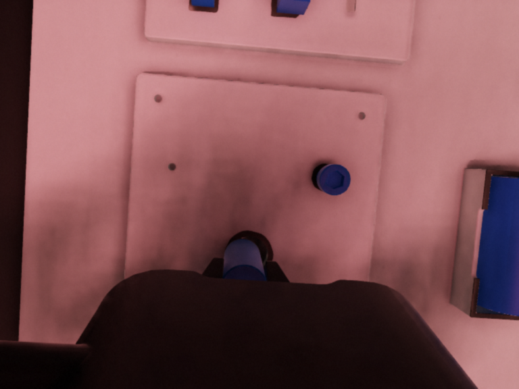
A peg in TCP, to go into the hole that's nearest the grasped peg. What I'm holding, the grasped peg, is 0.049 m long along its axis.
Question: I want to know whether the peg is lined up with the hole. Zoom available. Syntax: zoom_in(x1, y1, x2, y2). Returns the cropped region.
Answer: zoom_in(200, 210, 300, 310)
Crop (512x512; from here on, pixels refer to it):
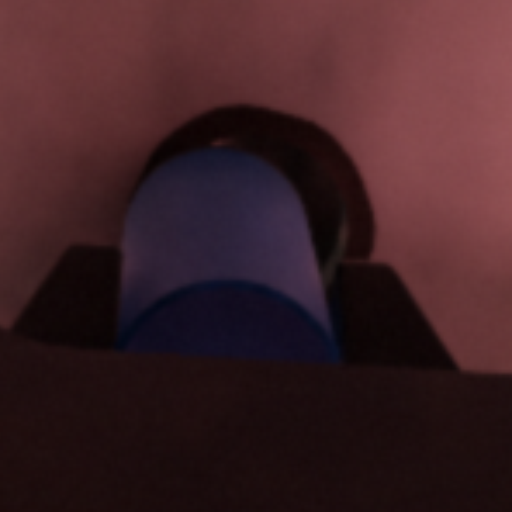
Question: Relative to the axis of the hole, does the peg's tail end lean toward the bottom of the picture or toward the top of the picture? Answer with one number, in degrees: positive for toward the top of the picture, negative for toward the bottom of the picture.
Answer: -1
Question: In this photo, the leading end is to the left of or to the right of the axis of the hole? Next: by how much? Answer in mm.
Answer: 3.1 mm left
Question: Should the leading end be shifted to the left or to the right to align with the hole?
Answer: Right
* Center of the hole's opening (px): (251, 231)
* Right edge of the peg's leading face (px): (307, 233)
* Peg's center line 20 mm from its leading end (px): (218, 289)
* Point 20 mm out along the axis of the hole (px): (258, 282)
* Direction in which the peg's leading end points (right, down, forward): [-0.05, -0.09, 1.00]
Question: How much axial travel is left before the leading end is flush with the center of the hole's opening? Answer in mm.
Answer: Unclear from nearly end-on: roughly 0 to 4 mm. A side view would help.
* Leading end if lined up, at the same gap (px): (251, 233)
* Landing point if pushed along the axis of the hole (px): (215, 231)
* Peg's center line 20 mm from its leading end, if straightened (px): (219, 285)
